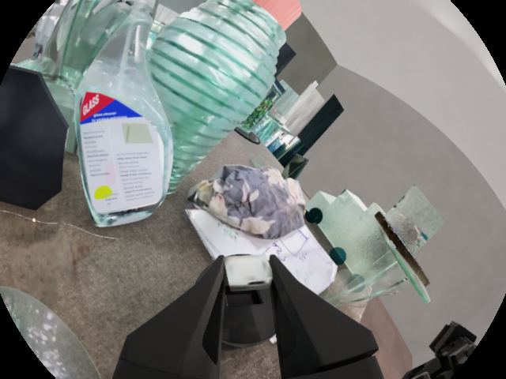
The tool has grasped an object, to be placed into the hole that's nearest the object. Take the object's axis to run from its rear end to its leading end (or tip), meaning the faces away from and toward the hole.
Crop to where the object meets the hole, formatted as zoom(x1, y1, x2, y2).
zoom(190, 240, 290, 340)
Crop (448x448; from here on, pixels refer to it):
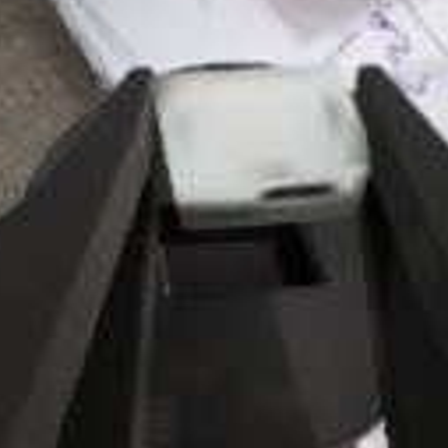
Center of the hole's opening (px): (236, 244)
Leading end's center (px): (259, 175)
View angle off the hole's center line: 20°
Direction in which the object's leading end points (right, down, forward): [-0.03, 0.78, 0.63]
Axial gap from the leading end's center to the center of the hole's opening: 29 mm
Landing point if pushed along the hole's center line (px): (259, 244)
